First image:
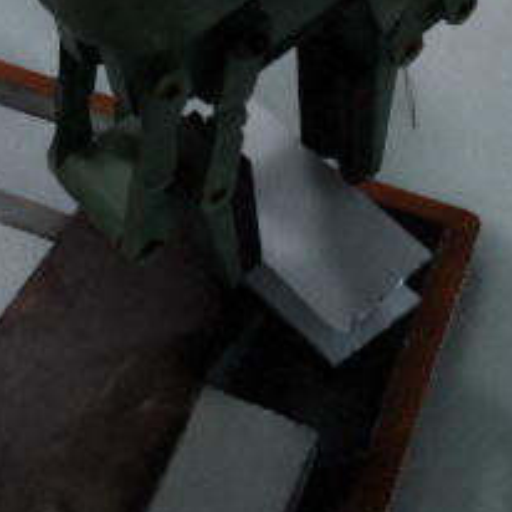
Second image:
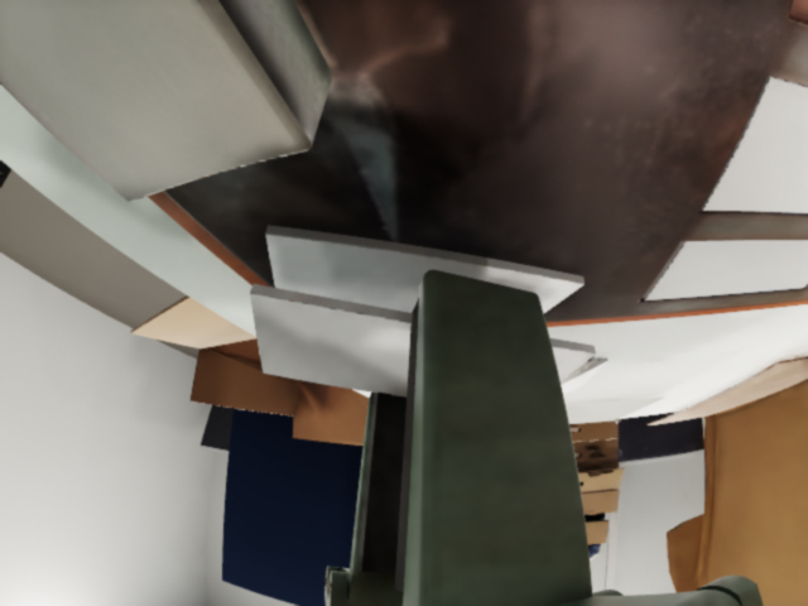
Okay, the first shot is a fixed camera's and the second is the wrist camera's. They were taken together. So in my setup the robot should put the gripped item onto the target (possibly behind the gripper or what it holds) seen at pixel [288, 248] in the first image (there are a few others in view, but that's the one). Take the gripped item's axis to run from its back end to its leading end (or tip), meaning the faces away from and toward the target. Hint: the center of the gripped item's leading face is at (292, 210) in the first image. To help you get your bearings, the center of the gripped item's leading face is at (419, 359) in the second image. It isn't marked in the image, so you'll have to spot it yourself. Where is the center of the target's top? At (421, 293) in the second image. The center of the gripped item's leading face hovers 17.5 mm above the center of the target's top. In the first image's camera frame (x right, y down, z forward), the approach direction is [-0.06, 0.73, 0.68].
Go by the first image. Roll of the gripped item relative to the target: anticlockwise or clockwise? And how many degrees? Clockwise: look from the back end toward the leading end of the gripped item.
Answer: 1° clockwise

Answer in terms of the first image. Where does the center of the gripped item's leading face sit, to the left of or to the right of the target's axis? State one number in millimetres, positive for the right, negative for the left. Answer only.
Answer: 0

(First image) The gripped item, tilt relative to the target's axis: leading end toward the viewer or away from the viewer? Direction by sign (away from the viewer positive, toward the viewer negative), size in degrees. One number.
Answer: 12

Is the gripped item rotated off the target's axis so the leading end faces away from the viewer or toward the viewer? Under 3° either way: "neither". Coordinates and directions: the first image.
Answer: Away

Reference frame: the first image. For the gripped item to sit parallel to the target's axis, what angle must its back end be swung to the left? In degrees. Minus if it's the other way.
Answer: -6

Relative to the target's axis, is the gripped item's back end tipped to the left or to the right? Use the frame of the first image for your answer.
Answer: Left
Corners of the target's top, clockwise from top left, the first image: (162, 202), (250, 153), (422, 298), (334, 364)
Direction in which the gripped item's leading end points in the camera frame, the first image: [0.07, 0.59, 0.81]
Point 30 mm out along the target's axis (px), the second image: (418, 413)
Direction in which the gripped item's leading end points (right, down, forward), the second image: [0.04, -0.80, 0.60]
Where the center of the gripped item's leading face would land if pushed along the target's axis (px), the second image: (421, 292)
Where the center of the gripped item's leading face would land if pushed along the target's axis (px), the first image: (287, 250)
